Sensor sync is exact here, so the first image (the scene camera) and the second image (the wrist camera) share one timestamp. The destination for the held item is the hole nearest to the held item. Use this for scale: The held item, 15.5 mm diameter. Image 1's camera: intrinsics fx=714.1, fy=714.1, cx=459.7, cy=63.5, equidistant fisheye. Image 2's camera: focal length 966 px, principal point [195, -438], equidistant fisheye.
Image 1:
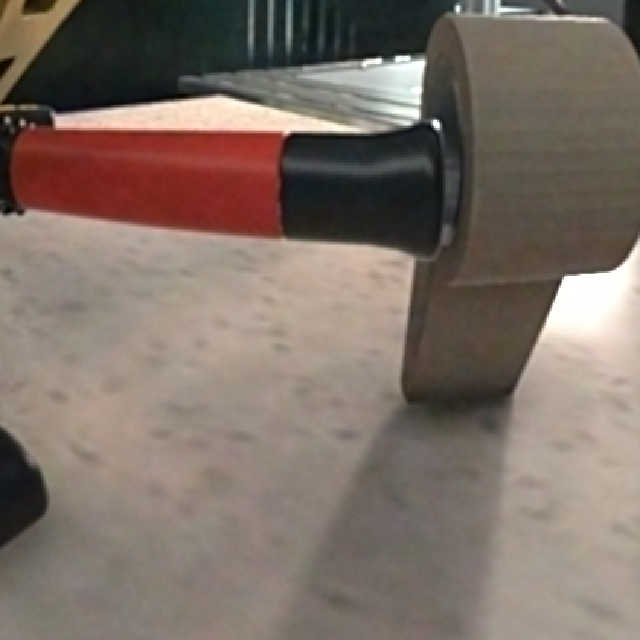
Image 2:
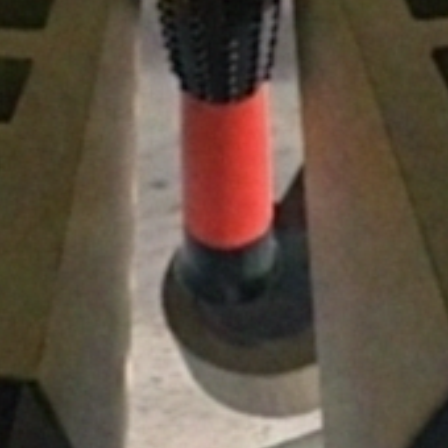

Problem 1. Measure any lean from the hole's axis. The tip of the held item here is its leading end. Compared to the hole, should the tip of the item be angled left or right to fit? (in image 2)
Right.
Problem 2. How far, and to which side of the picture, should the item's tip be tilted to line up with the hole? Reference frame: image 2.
7° to the right
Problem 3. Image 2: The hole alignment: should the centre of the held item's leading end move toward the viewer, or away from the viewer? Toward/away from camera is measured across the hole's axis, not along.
toward
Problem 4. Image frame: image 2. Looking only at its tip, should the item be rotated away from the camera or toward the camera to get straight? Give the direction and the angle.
Toward the camera, 2°
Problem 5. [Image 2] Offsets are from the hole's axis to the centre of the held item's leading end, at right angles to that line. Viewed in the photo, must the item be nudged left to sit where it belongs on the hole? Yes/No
No
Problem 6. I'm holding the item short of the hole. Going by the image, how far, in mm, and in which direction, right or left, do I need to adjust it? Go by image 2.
4.8 mm, right
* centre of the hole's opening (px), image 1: [441, 149]
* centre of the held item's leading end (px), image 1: [442, 190]
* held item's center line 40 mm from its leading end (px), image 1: [93, 174]
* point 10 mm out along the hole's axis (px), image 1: [355, 149]
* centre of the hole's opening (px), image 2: [267, 284]
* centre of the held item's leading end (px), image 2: [228, 267]
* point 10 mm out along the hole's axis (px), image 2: [259, 254]
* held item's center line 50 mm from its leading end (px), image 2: [221, 65]
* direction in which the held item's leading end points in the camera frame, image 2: [0.04, 0.94, 0.34]
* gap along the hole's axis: 0.8 mm
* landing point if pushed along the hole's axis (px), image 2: [229, 270]
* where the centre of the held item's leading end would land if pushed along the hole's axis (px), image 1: [450, 190]
